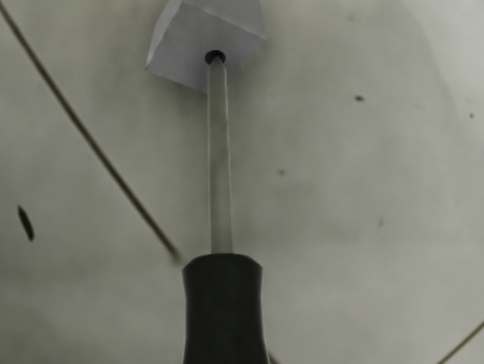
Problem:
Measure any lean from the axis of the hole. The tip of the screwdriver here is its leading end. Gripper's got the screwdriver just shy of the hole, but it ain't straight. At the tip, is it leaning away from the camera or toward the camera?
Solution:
Toward
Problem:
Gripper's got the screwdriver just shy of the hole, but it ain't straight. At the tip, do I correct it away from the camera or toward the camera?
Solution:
Away
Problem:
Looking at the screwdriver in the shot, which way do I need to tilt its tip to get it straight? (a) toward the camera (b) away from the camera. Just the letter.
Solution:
b
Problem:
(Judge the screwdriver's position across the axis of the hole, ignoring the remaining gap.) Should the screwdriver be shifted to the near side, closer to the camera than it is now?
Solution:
No
